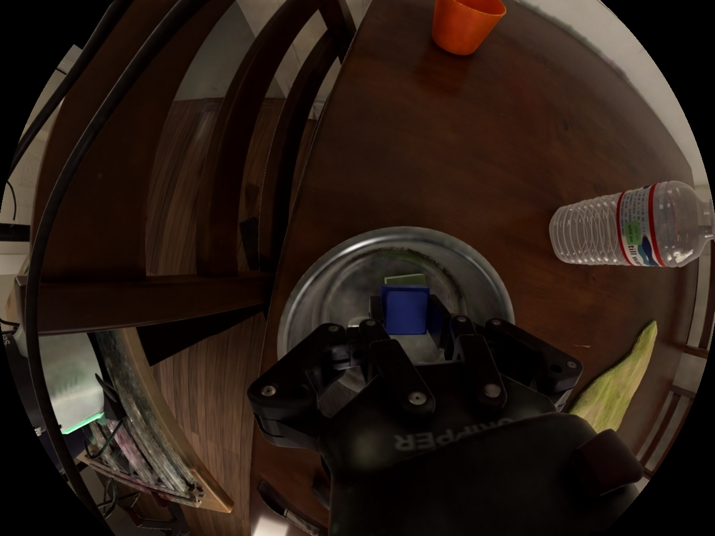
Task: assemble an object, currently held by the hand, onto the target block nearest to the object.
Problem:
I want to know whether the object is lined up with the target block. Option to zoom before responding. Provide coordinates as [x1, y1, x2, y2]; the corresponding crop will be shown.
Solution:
[340, 220, 470, 350]
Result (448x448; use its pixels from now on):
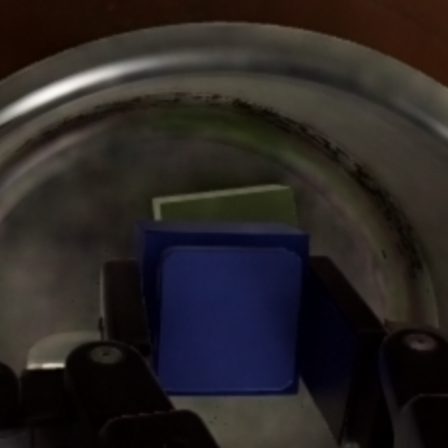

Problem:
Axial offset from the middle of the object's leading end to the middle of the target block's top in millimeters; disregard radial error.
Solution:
Hard to tell when looking along the axis: about 7 to 28 mm. A side view would help.

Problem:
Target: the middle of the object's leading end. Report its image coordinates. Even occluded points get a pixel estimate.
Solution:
(206, 296)

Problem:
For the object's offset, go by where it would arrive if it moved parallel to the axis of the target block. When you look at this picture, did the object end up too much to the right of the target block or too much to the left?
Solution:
left

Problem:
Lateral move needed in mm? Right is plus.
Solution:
9.2 mm

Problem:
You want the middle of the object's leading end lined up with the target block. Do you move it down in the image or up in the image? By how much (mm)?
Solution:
3.9 mm up

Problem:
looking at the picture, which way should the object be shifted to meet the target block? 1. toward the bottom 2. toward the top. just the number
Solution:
2

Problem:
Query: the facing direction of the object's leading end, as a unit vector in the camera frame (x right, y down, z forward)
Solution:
[-0.02, -0.04, 1.00]

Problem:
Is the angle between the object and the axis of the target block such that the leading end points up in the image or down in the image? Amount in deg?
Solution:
0°

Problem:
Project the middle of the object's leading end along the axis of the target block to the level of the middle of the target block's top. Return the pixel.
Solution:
(194, 280)

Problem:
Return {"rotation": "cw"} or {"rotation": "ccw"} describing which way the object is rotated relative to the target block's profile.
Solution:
{"rotation": "cw"}

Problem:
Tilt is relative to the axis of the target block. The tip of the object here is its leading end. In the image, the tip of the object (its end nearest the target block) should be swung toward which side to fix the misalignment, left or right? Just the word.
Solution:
right

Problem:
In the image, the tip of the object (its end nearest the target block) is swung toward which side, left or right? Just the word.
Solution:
left

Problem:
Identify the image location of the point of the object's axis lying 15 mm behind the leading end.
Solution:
(220, 311)

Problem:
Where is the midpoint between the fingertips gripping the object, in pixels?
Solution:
(214, 299)

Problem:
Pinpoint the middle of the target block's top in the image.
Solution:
(233, 263)
